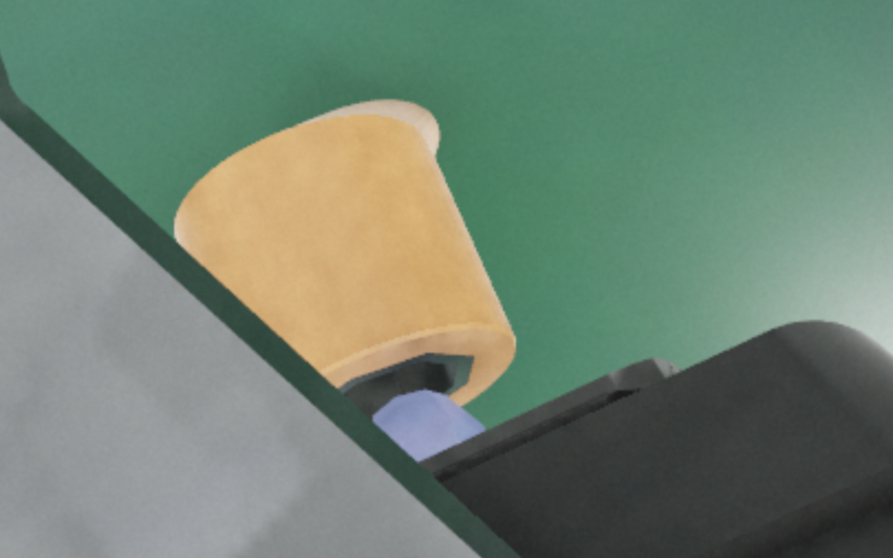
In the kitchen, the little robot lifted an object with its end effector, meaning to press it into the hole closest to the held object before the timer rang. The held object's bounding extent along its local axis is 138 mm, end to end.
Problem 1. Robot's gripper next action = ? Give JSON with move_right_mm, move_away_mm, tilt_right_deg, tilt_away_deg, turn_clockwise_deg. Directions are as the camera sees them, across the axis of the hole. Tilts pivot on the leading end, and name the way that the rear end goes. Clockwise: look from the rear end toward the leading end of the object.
{"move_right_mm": -2.2, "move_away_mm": -1.7, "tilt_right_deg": 3, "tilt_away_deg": 14, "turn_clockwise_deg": 0}
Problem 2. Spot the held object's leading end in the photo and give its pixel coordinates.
(410, 413)
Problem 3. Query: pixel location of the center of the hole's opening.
(385, 400)
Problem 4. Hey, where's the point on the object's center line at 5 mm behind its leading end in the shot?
(422, 447)
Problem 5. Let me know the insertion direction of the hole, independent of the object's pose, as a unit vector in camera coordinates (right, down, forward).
[-0.38, -0.83, 0.41]
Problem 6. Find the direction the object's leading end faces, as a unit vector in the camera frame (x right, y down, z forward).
[-0.31, -0.72, 0.61]
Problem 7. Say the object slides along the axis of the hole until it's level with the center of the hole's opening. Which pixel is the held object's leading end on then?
(404, 397)
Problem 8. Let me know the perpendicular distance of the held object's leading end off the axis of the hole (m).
0.0028
